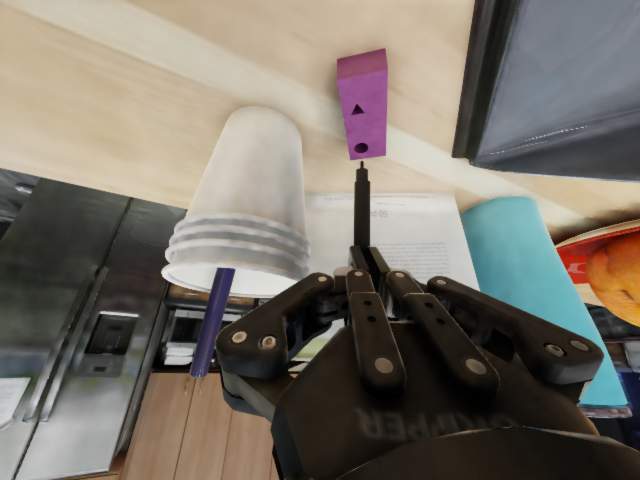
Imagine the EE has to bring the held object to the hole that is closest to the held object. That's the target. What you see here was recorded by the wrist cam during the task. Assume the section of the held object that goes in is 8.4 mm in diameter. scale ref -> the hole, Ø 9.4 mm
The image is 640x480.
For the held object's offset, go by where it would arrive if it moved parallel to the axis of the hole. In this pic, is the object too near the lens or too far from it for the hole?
Too far
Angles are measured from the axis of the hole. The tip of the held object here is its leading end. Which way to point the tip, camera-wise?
Away from the camera.
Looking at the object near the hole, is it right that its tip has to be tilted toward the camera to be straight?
No
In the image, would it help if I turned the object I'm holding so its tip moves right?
No
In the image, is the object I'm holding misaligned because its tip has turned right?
Yes
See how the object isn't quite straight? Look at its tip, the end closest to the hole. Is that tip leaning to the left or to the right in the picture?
Right
